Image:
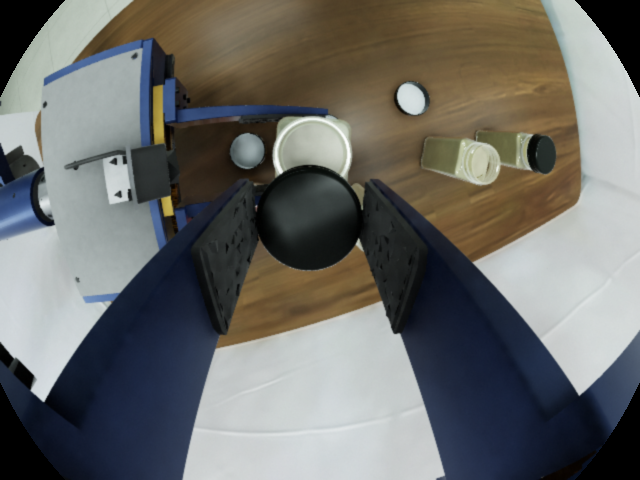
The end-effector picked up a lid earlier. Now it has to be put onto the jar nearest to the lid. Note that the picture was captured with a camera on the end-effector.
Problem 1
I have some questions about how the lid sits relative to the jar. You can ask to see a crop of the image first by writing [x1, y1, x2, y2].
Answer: [160, 60, 430, 330]
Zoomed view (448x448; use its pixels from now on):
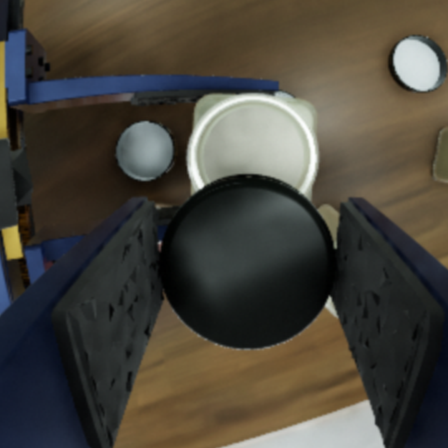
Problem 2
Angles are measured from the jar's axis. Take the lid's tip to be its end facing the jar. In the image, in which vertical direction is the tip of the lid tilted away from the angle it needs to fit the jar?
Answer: Down
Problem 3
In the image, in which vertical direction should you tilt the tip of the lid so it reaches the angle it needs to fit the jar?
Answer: Up
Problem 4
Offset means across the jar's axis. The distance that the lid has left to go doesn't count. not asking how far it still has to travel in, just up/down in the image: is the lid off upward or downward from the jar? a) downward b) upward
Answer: a
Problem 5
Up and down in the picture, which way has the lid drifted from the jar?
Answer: Down
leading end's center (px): (248, 257)
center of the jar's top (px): (253, 158)
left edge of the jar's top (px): (187, 160)
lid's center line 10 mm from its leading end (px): (247, 266)
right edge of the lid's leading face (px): (330, 256)
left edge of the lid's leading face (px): (166, 258)
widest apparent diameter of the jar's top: 130 px
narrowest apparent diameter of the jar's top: 125 px
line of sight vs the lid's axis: 12°
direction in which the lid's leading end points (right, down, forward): [-0.03, -0.30, 0.95]
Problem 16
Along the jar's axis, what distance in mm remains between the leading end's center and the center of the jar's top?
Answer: Hard to tell when looking along the axis: about 9 to 21 mm. A side view would help.
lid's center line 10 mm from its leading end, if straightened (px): (247, 269)
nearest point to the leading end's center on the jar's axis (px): (252, 161)
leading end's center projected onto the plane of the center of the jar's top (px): (249, 241)
